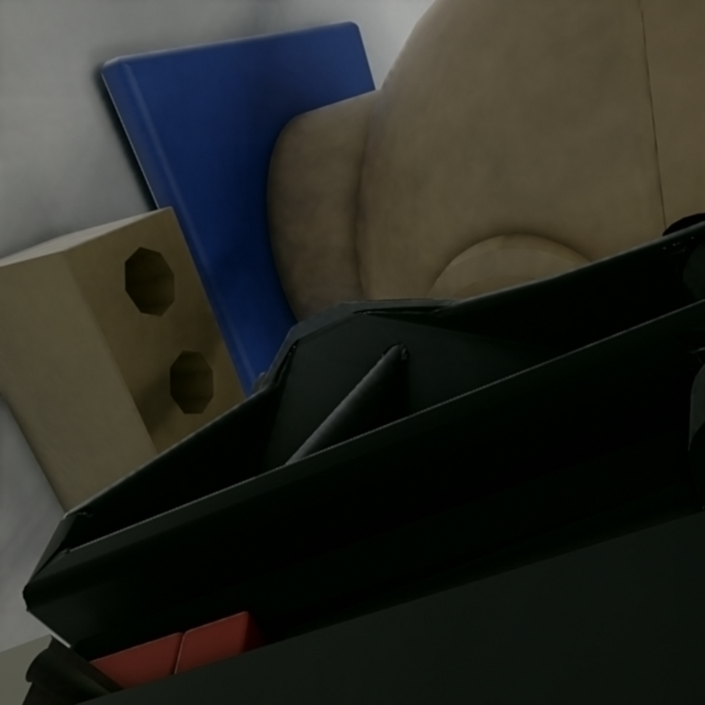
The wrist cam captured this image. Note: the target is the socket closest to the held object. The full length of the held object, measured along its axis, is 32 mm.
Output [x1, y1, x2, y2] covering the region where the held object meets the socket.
[110, 320, 270, 480]
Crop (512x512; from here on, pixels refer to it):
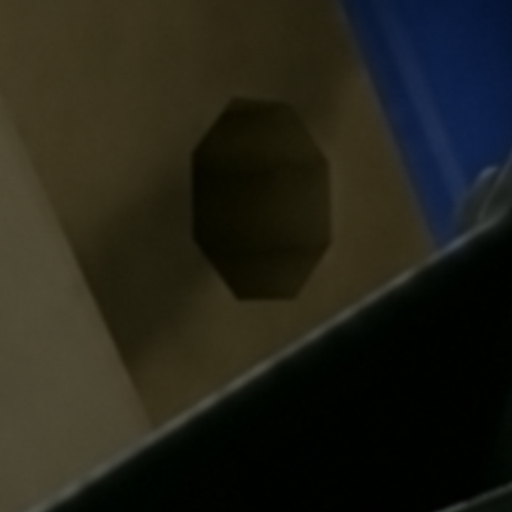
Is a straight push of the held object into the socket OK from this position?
No. Swing the held object's rear end 10° down in the image, pivoting on its leading end. Move the held object 3 mm up in the image and 5 mm closer to the camera. Then push it straight in.
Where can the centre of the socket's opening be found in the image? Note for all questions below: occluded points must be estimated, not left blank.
(264, 199)
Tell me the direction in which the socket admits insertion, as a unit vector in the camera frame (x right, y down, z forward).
[-0.88, 0.10, 0.47]
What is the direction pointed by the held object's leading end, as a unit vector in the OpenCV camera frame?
[-0.83, 0.27, 0.48]
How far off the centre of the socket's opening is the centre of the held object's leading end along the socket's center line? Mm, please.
12 mm
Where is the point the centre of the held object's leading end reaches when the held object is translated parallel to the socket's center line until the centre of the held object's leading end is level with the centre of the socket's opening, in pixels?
(320, 238)
